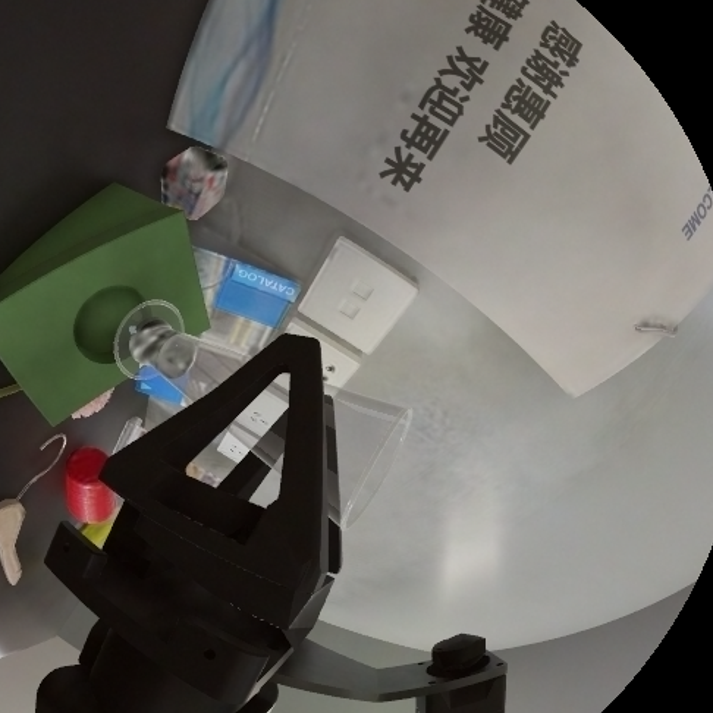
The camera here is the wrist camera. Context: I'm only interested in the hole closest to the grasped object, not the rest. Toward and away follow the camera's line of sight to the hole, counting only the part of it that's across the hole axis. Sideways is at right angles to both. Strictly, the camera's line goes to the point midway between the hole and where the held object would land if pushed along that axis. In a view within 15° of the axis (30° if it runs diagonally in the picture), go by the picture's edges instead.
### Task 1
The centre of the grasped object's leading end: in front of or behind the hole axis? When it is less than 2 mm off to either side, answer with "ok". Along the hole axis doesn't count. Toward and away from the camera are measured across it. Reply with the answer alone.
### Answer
Behind
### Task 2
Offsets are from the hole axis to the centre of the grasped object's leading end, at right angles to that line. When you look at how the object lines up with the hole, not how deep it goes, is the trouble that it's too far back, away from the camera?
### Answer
Yes
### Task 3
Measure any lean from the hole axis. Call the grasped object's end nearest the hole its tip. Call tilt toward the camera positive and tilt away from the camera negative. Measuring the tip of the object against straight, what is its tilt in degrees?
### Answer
-2°
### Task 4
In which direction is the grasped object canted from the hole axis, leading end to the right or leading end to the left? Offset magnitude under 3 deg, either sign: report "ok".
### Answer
Left
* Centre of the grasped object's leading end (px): [150, 340]
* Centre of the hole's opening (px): [114, 326]
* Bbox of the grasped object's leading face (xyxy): [113, 299, 183, 379]
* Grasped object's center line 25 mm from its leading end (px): [175, 355]
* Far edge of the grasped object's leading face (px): [170, 364]
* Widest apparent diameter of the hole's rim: 85 px
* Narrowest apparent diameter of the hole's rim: 71 px
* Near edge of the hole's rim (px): [89, 297]
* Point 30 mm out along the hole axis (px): [133, 349]
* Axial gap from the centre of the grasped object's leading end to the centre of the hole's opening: 1.79 cm
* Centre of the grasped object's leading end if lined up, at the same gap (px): [124, 339]
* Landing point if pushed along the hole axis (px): [138, 327]
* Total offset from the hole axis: 1.62 cm
